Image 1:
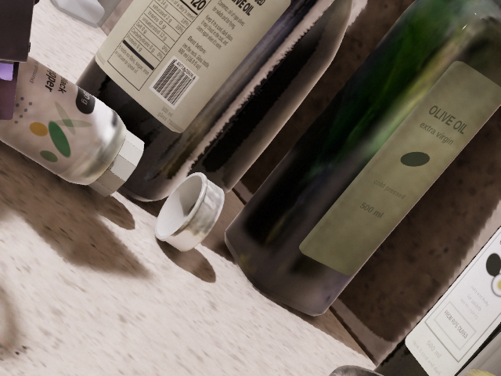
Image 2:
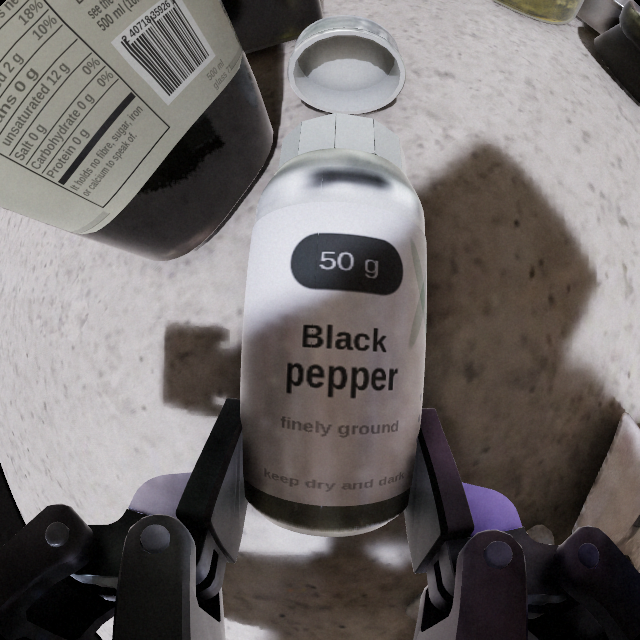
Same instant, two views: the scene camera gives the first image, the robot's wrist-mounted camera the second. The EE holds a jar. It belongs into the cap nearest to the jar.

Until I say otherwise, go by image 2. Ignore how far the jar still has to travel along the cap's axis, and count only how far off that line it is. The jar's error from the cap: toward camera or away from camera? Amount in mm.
Away from camera, 2.1 mm.
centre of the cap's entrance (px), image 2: (346, 76)
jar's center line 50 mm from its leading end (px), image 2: (336, 322)
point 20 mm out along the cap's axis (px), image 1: (151, 185)
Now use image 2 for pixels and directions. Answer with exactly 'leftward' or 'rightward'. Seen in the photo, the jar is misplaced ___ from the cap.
leftward
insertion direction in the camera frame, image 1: [0.74, 0.54, 0.40]
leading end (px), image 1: (122, 168)
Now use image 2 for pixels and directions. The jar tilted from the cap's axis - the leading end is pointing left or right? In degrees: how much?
right, 1.5 degrees
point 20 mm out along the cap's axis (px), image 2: (347, 110)
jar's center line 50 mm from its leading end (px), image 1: (48, 114)
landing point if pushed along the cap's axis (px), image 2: (341, 80)
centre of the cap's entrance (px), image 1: (179, 205)
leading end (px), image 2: (342, 156)
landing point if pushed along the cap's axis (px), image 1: (177, 206)
